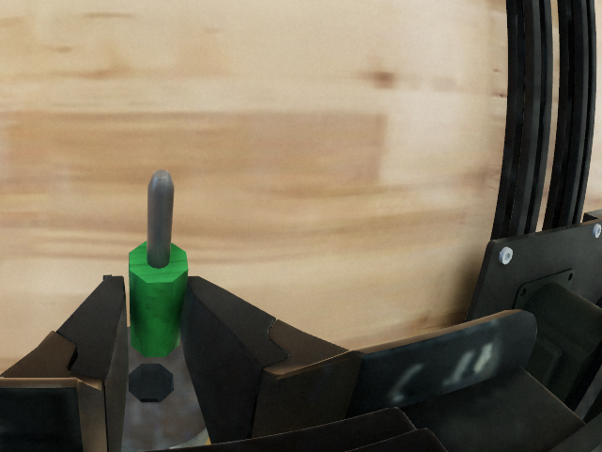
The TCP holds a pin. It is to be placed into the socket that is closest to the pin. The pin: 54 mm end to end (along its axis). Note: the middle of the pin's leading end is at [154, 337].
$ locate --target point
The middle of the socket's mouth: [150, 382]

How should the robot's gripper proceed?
It's lined up and straight, so slide it straight in.
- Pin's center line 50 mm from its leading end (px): [160, 190]
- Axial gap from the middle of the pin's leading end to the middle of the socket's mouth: 28.8 mm
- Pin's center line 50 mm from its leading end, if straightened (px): [162, 195]
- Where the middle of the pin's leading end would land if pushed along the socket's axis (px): [151, 383]
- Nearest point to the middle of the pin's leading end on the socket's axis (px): [153, 336]
